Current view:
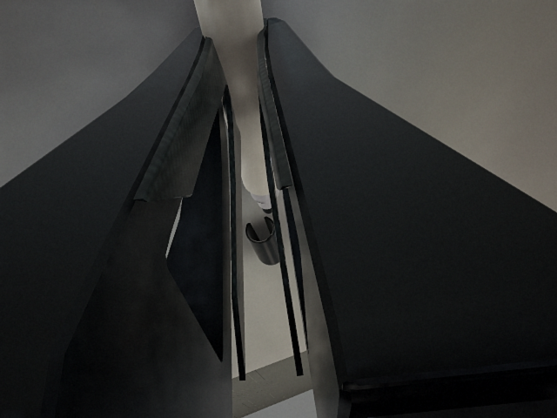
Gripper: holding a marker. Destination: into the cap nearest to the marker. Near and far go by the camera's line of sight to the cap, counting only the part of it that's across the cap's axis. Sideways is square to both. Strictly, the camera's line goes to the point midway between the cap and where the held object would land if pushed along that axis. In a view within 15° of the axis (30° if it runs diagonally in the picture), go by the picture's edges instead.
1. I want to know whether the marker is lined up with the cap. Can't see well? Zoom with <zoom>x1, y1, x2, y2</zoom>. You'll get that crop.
<zoom>220, 140, 350, 270</zoom>
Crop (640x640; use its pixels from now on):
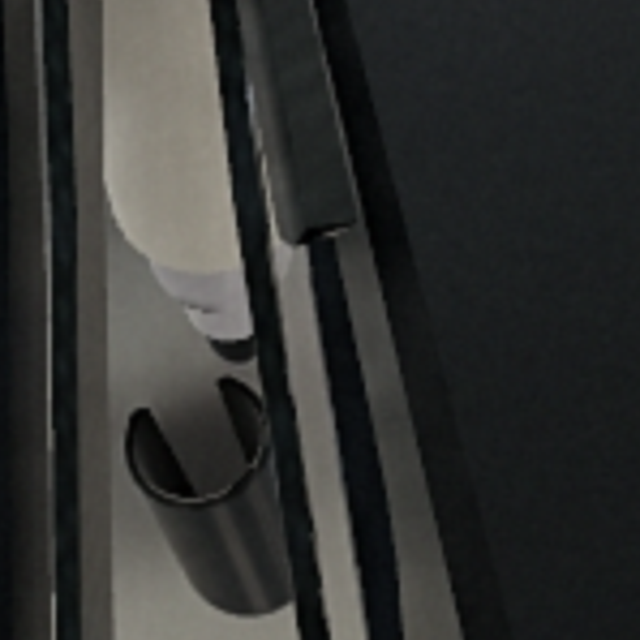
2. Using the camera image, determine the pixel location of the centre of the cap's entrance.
(196, 436)
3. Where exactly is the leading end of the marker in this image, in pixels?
(242, 357)
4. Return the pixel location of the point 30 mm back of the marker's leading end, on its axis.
(190, 92)
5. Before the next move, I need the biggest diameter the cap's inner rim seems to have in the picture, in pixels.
131 px
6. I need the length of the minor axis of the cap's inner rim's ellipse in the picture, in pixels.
115 px
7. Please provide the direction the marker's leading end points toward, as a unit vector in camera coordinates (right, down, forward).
[0.07, 0.46, 0.88]
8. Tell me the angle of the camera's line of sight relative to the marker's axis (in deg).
28°
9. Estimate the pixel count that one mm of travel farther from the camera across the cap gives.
12.9
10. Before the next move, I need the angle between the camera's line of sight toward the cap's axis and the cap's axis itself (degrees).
28°
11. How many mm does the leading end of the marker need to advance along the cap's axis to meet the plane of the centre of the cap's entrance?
15.1 mm
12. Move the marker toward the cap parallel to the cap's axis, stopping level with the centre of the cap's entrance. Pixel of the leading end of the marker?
(283, 457)
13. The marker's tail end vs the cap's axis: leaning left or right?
Right
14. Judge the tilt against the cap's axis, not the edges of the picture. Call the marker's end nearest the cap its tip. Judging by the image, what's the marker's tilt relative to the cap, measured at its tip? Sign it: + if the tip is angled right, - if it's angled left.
-5°
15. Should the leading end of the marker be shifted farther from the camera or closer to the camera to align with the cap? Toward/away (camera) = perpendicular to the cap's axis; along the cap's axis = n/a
Farther
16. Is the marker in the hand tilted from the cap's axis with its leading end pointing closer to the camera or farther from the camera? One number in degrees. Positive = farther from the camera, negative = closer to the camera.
2
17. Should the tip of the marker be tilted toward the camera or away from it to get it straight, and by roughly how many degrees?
Toward the camera, 2°
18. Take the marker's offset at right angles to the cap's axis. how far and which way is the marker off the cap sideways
4.8 mm right
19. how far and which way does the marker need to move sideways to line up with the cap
4.8 mm left
